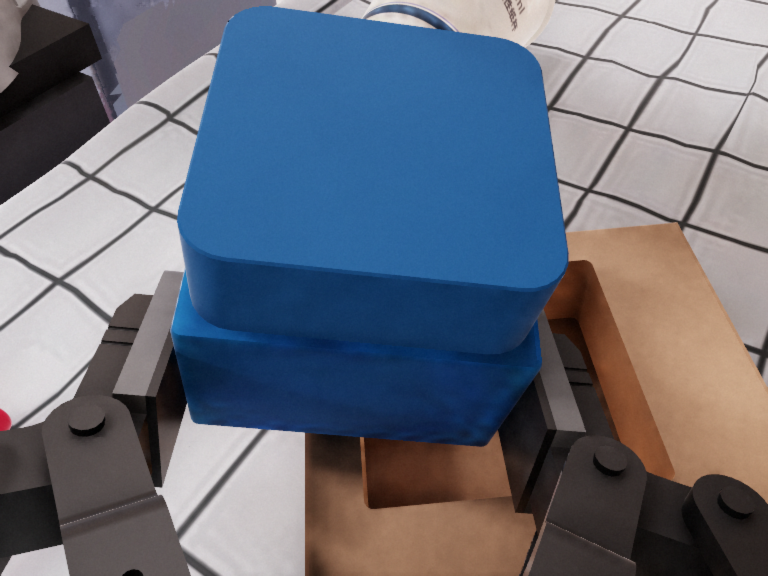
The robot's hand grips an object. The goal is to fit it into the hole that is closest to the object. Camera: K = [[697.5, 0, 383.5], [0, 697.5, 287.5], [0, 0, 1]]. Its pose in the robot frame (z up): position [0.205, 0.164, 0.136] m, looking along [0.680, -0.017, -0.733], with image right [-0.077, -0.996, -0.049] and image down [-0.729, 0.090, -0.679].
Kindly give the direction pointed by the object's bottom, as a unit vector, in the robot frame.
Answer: [0.17, 0.17, -0.97]
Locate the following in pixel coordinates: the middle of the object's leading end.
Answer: [350, 308]
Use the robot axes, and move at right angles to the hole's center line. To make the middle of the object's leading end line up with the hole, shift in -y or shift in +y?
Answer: -y
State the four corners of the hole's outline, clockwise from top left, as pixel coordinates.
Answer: [350, 281], [590, 259], [678, 480], [364, 510]
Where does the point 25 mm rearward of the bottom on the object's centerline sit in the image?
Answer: [362, 244]
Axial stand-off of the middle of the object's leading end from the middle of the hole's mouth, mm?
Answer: 11.7 mm
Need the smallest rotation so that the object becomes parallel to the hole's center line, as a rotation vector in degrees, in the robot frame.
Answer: [-10, 10, 0]
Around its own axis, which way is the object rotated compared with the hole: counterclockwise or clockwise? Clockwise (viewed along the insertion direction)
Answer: clockwise
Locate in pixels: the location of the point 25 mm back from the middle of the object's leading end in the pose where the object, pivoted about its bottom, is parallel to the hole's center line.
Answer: [340, 230]
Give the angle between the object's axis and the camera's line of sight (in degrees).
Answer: 32
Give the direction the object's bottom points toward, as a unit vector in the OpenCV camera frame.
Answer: [-0.13, 0.55, 0.82]
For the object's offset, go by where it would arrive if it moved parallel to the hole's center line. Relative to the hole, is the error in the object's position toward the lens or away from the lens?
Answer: Away from the lens
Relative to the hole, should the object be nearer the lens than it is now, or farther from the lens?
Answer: Nearer
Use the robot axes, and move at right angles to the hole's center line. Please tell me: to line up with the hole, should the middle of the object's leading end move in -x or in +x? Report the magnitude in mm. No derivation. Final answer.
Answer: 12.2 mm -x
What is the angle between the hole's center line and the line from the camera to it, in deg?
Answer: 37
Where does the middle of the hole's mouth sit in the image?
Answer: [492, 367]
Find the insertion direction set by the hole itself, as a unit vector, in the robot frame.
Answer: [0.00, 0.00, -1.00]
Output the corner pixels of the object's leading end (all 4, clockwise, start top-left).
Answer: [234, 192], [476, 219], [489, 448], [188, 423]
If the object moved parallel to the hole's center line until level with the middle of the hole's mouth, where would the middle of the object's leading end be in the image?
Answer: [354, 339]
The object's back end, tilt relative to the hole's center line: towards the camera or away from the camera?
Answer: towards
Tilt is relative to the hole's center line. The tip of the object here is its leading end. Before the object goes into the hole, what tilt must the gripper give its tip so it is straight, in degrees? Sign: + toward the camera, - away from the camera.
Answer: +9°
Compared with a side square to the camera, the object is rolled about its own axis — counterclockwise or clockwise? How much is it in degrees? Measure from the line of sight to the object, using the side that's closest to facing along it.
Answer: 5 deg counterclockwise
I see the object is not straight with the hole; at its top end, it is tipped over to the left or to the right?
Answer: It is tipped to the right.
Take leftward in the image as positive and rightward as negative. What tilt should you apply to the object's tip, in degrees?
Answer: -11°
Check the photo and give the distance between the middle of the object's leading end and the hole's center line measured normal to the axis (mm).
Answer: 34.4
